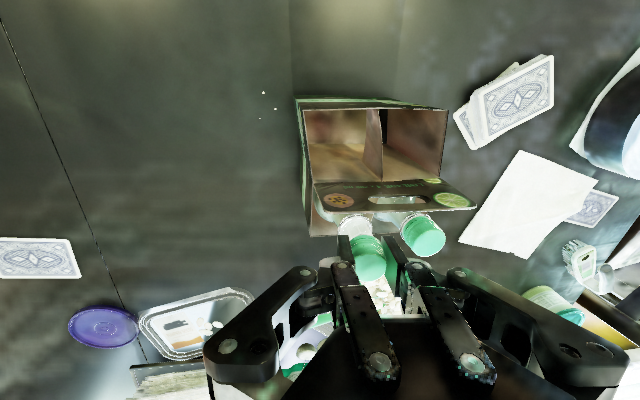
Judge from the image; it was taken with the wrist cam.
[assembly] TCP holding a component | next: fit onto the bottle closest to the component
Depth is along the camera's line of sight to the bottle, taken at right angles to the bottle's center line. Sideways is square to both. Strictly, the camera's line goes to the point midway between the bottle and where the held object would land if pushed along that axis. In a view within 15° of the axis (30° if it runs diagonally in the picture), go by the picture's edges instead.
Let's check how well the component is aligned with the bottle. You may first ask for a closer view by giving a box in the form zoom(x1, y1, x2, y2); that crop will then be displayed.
zoom(310, 180, 410, 280)
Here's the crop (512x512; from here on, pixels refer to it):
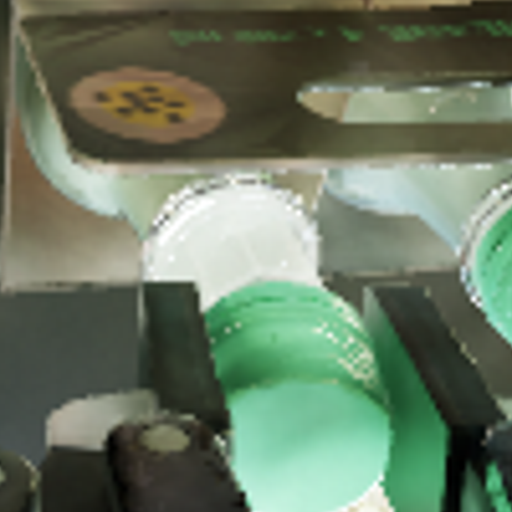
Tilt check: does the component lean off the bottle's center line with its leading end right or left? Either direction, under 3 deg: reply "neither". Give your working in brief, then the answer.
Leading end at (274, 355)
10 mm back along its center line: (285, 406)
If it were straight, that would be at (298, 404)
The difference has a component of 12.8 px left
At about 7.87 px/mm, that's 12.8 / 7.87 = 1.6 mm
Its rear end leans asin(1.6 / 10) = 9° that way, so its leading end points right
Final answer: right
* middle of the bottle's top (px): (264, 328)
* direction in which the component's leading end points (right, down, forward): [0.01, -0.49, 0.87]
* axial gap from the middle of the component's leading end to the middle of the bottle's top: 3.5 mm
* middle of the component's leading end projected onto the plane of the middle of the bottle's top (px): (266, 339)
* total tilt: 10 deg
